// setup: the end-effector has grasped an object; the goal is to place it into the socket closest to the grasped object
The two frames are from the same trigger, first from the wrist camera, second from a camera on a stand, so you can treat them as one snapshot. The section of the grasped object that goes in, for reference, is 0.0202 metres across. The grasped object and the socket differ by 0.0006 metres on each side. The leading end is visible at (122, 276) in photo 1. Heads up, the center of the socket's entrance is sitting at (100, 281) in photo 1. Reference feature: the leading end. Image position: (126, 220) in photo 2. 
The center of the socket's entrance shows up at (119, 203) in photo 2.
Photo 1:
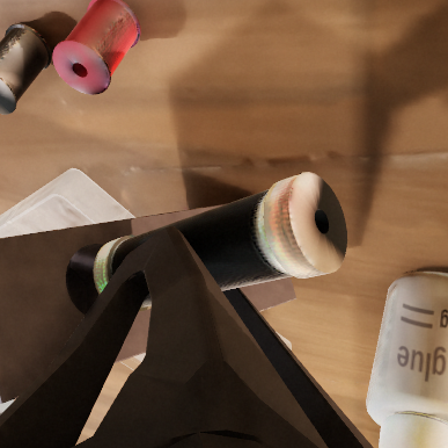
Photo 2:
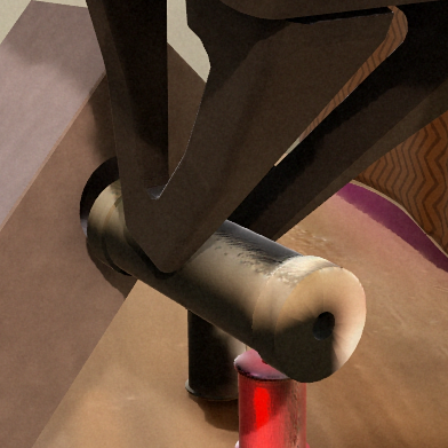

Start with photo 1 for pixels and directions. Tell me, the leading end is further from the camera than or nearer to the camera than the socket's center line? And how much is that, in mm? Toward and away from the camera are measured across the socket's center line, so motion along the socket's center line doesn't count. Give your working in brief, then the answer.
Photo 1: leading end at (122, 276), socket at (100, 281)
Photo 2: leading end at (126, 220), socket at (119, 203)
Let g be the gap along the axis, d the offset away from photo 1's camera, and s the offset downward in photo 1
s ≈ 0.6 mm
In photo 1 it looks 5.8 mm out along the axis: 0.55 g + 0.84 d = 5.8
In photo 2 it looks 2.5 mm out along the axis: 0.63 g - 0.17 d - 0.76 s = 2.5
Solving: g = 5.6 mm, d = 3.3 mm
Final answer: 3.3 mm further

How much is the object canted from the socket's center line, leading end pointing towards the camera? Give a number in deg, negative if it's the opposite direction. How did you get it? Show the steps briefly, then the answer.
Leading end at (122, 276)
50 mm back along its center line: (272, 235)
If it were straight, that would be at (256, 231)
The difference has a component of 14.1 px further from the camera
At about 3.12 px/mm, that's 14.1 / 3.12 = 4.5 mm
Its tail end leans asin(4.5 / 50) = 5° that way, so its leading end points nearer to the camera
Final answer: 5

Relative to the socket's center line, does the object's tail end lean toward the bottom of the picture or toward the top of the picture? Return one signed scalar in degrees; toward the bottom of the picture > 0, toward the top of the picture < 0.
2

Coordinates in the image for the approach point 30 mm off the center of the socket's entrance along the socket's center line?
(167, 258)

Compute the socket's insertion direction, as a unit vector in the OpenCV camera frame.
[-0.62, 0.24, 0.74]

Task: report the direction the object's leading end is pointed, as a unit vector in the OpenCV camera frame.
[-0.70, 0.22, 0.68]

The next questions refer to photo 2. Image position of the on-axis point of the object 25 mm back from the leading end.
(194, 257)

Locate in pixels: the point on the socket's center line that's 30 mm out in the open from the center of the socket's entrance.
(211, 235)

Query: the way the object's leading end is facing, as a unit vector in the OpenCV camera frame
[-0.50, -0.22, 0.83]

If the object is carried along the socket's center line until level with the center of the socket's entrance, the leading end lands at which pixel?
(110, 215)

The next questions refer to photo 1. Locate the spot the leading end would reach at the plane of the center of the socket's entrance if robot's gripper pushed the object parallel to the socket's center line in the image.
(111, 280)

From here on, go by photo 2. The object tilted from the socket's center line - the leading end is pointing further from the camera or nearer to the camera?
Further

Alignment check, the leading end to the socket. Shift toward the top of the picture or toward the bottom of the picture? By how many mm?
3.1 mm up

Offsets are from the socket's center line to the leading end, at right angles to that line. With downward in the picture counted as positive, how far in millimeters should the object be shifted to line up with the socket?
-3.1 mm
